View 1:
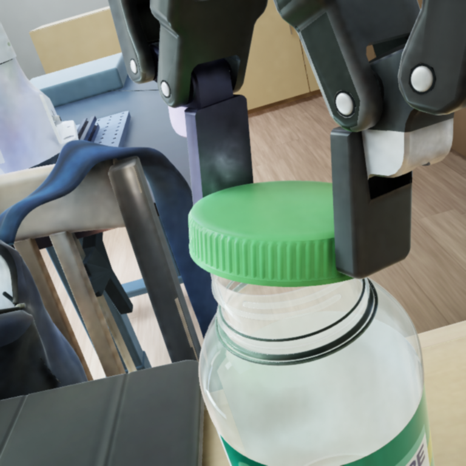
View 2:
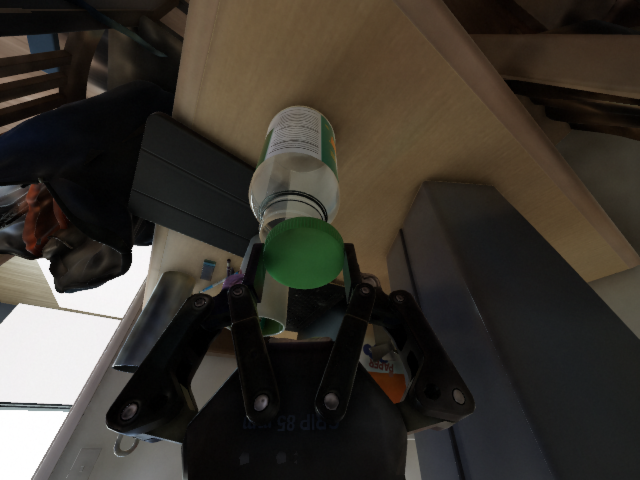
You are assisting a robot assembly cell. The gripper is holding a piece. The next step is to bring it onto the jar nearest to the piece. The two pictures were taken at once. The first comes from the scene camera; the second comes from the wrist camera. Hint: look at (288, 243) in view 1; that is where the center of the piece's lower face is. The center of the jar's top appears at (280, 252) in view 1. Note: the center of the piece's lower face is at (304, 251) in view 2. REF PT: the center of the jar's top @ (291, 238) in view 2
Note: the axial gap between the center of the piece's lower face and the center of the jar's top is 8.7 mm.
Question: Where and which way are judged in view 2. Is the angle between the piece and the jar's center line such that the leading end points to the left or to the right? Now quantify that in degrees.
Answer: 0°

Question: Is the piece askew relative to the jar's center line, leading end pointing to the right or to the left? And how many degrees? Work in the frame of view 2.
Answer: 0°

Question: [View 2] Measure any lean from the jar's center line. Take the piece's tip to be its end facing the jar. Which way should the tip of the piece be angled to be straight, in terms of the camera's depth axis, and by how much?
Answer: Toward the camera, 14°

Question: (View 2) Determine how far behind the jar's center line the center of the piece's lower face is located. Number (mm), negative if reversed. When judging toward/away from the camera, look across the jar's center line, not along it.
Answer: 2.8

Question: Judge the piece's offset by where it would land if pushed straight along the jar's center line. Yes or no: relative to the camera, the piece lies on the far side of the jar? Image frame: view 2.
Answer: Yes

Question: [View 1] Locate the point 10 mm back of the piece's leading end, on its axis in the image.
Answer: (288, 211)

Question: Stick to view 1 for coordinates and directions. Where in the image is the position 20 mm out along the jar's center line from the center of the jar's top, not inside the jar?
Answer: (266, 198)

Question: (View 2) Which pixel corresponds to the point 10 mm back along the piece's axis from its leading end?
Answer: (304, 259)

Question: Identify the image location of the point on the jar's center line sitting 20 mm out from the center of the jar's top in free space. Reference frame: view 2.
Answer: (288, 260)

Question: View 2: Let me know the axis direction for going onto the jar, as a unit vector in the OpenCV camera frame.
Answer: [0.00, -0.76, 0.65]

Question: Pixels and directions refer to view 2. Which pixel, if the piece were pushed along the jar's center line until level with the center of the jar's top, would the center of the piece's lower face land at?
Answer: (305, 242)

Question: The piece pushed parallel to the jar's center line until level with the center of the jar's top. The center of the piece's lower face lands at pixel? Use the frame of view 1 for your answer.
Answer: (294, 267)
